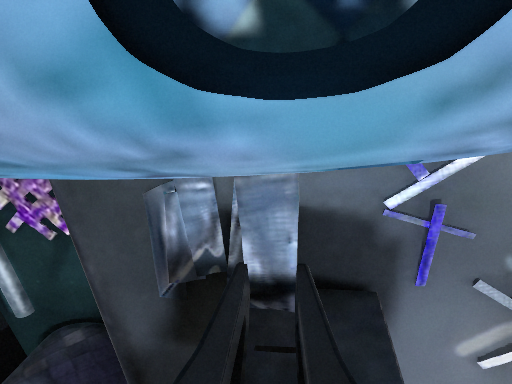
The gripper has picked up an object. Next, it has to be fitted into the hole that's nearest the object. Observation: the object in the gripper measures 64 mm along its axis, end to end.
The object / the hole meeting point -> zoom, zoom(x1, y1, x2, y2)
zoom(190, 84, 490, 384)
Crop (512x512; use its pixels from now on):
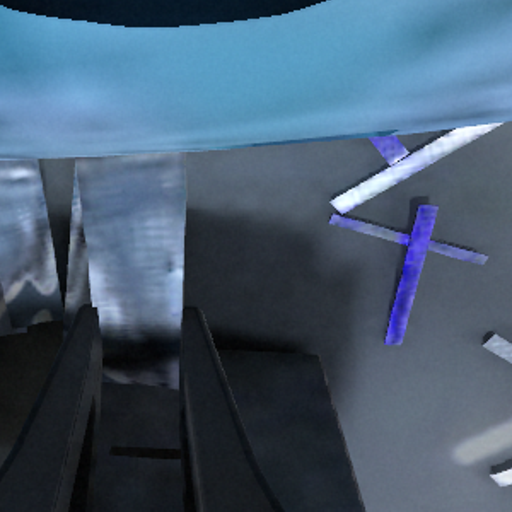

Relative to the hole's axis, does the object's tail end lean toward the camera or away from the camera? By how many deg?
toward, 16°

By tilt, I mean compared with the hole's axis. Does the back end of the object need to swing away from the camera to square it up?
Yes

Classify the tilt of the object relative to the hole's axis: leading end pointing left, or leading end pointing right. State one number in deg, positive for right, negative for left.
1

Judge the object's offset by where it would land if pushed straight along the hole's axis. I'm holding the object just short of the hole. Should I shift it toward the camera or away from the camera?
I should shift it toward the camera.

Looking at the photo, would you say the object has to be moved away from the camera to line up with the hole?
No

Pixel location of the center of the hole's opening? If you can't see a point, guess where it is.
[149, 453]

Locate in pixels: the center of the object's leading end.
[140, 385]

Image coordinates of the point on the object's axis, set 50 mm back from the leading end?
[132, 215]

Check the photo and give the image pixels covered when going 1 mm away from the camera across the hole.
3.9

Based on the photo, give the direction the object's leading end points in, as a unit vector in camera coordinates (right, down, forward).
[0.06, 0.75, 0.66]

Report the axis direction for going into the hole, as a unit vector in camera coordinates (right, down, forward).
[0.04, 0.91, 0.42]

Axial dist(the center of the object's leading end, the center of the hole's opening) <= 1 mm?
no

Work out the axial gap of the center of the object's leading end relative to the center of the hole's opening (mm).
17.7 mm

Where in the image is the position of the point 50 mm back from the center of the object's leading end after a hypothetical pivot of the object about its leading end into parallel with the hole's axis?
[135, 165]

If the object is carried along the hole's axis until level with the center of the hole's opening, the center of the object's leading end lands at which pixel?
[142, 446]

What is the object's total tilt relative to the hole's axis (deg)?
16°
